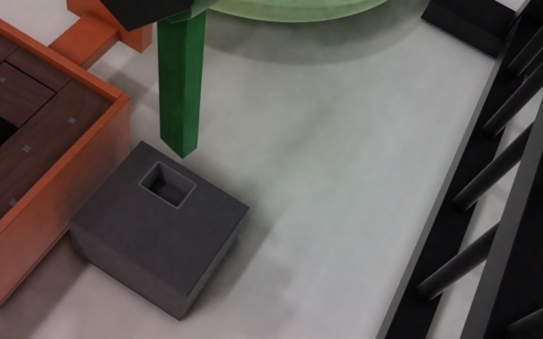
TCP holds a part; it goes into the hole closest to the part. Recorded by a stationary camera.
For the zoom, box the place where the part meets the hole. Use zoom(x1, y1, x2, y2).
zoom(70, 60, 250, 240)
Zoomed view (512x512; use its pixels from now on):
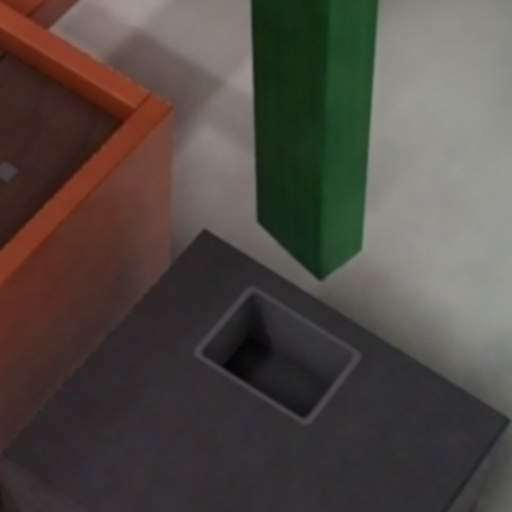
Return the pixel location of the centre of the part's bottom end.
(309,260)
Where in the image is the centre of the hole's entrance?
(278,354)
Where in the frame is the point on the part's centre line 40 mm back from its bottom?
(313,3)
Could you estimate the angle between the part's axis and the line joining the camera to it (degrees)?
33°
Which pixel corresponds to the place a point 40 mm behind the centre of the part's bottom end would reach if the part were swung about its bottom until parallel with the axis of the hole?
(347,15)
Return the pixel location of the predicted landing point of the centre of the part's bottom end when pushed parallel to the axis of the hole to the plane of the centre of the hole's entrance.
(293,363)
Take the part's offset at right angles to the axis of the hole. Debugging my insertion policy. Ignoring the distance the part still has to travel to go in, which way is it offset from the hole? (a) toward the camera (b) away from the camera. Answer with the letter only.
a
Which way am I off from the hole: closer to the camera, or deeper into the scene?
Closer to the camera.
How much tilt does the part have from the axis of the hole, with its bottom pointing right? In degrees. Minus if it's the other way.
4
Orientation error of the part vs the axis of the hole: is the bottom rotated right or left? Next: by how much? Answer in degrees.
right, 4°
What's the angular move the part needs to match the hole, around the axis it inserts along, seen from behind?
13 degrees counterclockwise
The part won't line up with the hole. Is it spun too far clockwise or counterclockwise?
It's spun 13° too far clockwise.
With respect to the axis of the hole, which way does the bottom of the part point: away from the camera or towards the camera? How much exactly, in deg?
towards, 1°
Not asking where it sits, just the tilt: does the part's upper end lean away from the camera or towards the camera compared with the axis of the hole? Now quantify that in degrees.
away, 1°
